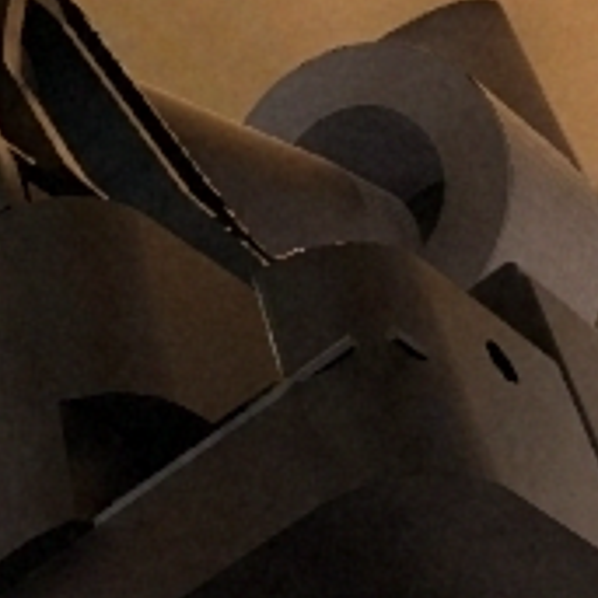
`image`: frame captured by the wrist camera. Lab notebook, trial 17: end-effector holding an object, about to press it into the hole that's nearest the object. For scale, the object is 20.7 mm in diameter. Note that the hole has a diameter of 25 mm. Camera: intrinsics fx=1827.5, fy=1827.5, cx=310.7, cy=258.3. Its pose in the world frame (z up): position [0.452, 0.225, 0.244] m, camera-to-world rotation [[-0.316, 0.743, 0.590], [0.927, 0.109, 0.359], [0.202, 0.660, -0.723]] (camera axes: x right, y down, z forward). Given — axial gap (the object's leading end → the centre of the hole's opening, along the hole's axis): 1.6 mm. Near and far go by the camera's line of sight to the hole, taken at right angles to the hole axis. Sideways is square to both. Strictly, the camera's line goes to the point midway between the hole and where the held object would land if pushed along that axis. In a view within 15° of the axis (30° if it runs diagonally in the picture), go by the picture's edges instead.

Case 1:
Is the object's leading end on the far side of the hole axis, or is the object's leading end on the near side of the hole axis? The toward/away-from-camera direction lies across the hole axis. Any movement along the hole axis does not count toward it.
Near side
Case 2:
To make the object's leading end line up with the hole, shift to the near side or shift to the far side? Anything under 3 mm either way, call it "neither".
Far side
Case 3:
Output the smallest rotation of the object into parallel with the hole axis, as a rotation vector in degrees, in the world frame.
[0, -2, -4]
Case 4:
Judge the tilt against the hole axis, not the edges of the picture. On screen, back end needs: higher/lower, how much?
Higher, 5°
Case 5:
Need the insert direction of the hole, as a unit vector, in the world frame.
[0.54, 0.74, -0.40]
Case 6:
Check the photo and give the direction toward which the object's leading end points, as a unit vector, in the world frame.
[0.47, 0.77, -0.42]
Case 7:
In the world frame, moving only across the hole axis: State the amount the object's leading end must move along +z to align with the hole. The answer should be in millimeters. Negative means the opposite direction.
-8
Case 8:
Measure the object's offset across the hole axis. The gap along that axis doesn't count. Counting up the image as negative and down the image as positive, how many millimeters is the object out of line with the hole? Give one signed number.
+7 mm
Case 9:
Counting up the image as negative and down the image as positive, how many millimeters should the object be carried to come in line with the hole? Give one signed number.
-7 mm
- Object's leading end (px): [355, 258]
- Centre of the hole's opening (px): [356, 195]
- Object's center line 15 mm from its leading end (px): [298, 240]
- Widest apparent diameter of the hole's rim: 190 px
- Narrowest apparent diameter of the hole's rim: 165 px
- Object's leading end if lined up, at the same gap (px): [351, 192]
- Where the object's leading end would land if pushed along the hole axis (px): [360, 261]
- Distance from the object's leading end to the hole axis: 9 mm
